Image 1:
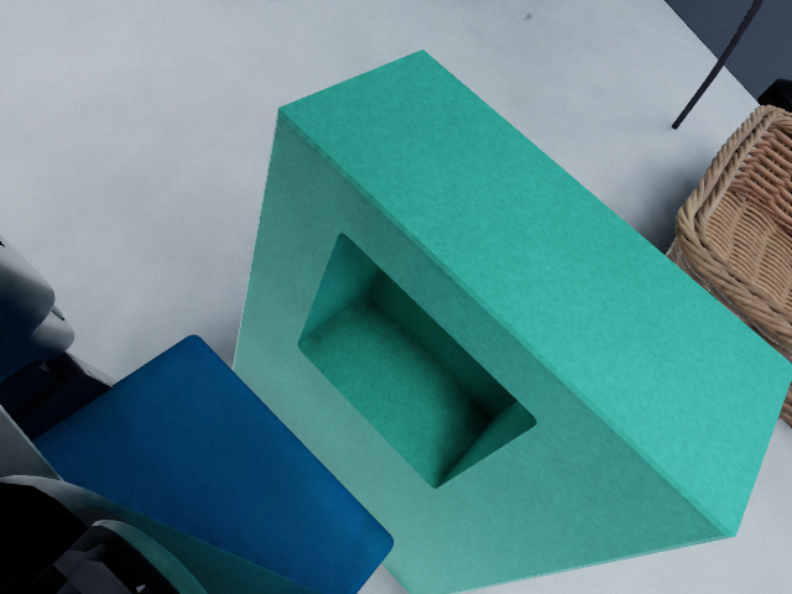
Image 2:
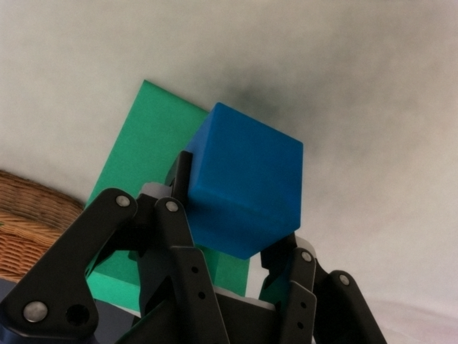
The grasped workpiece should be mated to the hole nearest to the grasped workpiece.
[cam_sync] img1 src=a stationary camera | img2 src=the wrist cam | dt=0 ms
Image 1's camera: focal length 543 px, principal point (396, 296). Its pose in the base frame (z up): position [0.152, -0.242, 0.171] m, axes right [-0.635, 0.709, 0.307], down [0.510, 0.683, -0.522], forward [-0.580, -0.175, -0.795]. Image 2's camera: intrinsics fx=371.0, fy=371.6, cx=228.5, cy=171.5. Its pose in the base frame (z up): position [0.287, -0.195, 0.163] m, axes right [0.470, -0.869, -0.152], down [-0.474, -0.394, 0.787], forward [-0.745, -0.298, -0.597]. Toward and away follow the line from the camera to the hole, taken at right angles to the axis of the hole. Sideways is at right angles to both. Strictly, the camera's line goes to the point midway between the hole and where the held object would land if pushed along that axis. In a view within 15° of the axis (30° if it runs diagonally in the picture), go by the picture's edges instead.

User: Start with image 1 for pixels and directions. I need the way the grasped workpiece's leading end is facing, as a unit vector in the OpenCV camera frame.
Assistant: [0.62, -0.51, 0.59]

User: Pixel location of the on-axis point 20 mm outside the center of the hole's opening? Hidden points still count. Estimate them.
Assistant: (332, 434)

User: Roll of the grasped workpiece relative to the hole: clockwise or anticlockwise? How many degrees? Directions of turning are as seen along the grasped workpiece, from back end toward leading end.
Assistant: 1° anticlockwise

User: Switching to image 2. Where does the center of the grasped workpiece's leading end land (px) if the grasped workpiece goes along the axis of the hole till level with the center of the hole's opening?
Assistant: (188, 227)

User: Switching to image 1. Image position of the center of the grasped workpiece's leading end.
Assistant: (274, 471)

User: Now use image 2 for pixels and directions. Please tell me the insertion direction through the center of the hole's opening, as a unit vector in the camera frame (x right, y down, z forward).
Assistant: [-0.47, 0.47, 0.74]

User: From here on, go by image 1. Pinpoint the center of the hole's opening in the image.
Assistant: (393, 377)

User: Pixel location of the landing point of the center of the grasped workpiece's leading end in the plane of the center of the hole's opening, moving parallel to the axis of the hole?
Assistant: (378, 376)

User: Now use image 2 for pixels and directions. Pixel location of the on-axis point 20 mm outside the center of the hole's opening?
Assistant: (195, 220)

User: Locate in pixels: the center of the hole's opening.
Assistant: (182, 232)

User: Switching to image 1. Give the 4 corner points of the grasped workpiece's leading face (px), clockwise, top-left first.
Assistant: (195, 327), (400, 540), (334, 580), (192, 426)

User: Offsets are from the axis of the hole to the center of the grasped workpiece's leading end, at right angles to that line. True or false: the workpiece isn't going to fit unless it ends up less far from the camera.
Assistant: True

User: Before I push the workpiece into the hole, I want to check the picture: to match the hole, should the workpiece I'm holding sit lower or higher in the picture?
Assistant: lower

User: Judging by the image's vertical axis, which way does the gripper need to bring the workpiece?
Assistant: Down

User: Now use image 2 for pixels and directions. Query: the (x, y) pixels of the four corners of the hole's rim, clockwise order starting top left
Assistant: (154, 180), (227, 211), (213, 288), (127, 258)

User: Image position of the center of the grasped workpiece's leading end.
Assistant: (211, 205)

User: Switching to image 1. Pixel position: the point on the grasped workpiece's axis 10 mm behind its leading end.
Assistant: (234, 507)

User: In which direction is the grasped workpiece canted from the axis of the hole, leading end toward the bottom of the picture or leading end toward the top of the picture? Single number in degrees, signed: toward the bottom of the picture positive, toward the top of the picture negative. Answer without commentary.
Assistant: -1
